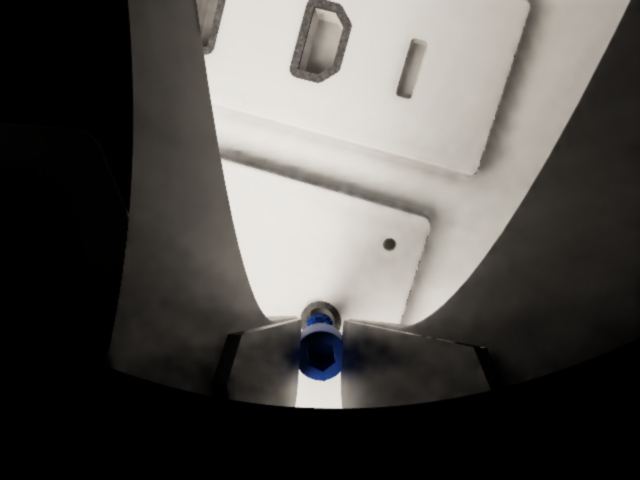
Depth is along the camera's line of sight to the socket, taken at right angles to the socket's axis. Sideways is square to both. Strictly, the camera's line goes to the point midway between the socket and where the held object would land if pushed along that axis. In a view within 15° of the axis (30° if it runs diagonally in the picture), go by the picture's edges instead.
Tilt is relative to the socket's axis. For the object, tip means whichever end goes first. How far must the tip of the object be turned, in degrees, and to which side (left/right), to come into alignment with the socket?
7 degrees, right

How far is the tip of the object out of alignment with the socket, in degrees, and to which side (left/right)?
7 degrees, left

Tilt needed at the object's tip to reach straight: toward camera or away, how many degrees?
Toward, 4°

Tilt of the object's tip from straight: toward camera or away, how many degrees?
Away, 4°
